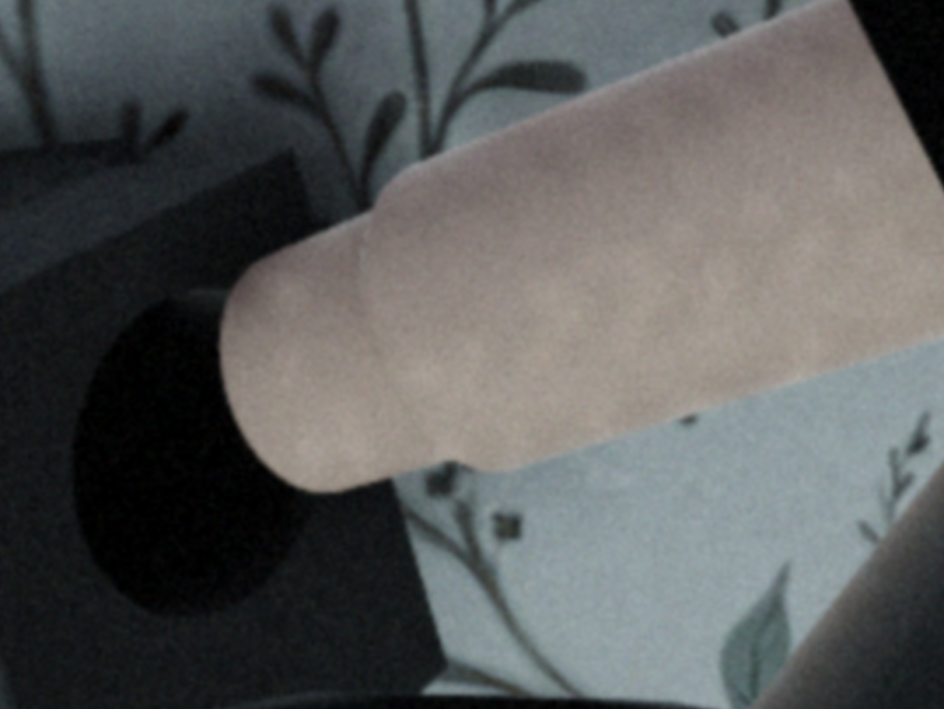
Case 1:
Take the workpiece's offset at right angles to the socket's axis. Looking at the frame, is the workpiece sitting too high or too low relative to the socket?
Too high
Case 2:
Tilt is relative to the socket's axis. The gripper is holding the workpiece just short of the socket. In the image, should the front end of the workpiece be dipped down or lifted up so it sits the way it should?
up
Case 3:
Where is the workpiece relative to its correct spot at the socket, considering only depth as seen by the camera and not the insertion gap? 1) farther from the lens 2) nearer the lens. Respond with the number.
1
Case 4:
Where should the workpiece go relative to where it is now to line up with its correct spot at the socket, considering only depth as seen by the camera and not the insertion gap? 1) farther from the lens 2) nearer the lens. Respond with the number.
2
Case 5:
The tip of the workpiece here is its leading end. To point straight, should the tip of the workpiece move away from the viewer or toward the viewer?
away
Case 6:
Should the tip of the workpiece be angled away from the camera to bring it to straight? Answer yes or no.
yes
